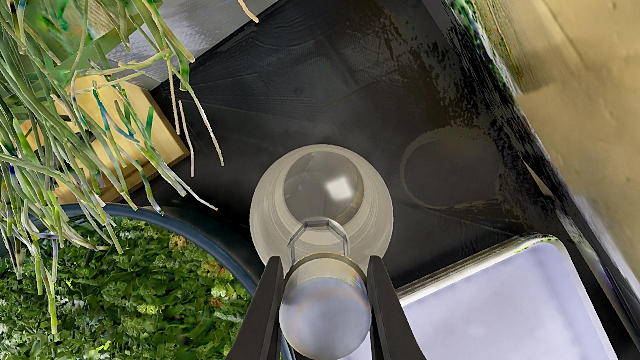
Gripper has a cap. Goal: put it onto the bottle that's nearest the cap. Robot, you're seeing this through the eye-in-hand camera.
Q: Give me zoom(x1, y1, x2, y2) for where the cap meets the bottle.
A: zoom(230, 170, 420, 360)
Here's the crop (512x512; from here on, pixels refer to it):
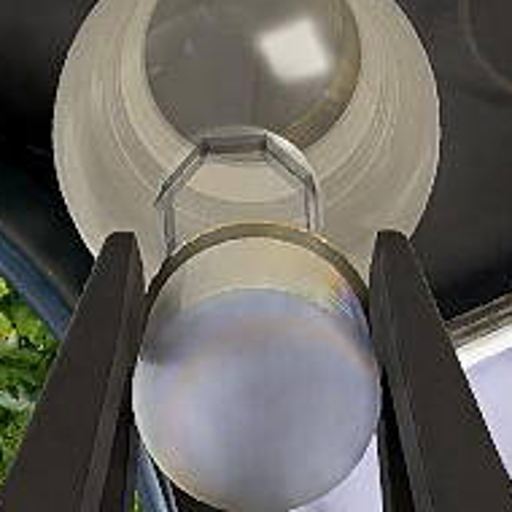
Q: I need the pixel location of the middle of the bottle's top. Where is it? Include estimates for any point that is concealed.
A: (237, 234)
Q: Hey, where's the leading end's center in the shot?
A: (257, 334)
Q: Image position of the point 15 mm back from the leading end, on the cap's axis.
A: (256, 390)
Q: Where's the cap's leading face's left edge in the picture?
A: (137, 329)
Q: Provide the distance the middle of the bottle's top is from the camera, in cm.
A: 14.1 cm
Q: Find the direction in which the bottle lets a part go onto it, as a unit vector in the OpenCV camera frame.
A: [0.02, -0.06, 1.00]
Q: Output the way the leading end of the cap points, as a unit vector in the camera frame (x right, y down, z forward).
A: [0.02, -0.13, 0.99]
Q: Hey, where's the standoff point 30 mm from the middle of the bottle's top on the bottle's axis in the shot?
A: (231, 308)
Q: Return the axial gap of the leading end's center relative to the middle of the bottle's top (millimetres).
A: 9.0 mm
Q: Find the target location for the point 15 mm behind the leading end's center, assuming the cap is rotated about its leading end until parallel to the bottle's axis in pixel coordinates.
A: (257, 382)
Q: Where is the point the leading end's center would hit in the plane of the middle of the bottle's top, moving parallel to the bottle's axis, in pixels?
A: (257, 310)
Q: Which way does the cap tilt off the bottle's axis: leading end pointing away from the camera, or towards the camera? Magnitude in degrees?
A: towards, 4°
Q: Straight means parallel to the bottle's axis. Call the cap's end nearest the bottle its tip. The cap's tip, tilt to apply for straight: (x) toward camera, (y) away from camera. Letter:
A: y
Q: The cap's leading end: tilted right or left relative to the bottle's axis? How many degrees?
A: 0°
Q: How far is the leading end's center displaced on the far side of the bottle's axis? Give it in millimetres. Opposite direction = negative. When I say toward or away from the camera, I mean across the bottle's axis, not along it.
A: 11.2
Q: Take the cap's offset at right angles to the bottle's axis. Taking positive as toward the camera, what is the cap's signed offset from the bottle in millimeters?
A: -11.2 mm
